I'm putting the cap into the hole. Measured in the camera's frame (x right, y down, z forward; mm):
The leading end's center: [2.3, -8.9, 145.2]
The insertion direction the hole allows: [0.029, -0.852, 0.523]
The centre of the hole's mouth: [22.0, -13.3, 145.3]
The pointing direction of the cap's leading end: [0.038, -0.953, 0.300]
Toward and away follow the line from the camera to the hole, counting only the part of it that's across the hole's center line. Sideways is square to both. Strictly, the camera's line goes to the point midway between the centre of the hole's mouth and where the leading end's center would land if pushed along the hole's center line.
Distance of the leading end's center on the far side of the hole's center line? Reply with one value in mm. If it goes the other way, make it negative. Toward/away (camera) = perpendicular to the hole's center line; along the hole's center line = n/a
0.5
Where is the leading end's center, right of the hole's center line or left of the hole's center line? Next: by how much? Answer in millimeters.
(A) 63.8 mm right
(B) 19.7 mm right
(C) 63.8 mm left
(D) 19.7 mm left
D
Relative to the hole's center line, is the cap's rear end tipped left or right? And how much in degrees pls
2° left
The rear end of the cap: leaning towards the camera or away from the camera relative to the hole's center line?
Away
